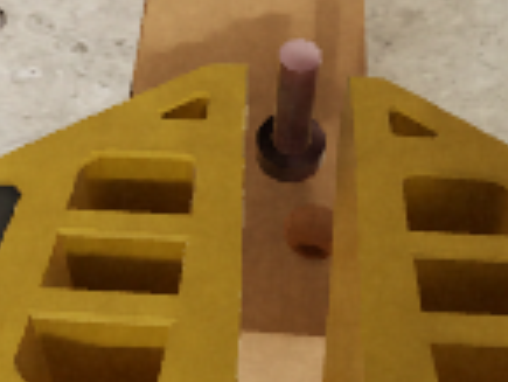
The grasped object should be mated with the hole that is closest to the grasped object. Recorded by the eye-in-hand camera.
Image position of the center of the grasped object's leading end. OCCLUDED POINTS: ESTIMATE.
(289, 154)

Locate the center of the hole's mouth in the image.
(314, 231)

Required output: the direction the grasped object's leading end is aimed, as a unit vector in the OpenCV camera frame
[0.00, 0.60, 0.80]

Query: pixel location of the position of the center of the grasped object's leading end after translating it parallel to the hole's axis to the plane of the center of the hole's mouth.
(271, 267)

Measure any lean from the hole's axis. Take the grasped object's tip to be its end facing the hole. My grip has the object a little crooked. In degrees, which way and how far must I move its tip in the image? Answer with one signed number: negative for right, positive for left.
2°

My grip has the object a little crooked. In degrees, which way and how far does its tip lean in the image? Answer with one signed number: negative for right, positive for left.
-2°

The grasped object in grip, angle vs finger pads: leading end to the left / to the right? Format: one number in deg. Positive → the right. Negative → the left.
1

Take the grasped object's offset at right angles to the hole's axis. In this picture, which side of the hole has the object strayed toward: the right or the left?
It has strayed toward the left.

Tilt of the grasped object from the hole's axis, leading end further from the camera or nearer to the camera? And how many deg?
further, 2°

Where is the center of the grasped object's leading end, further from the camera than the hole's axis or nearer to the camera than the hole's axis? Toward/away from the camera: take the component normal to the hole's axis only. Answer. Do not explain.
nearer

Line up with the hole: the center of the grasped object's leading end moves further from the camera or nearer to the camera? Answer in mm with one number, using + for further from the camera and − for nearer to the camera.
7.2
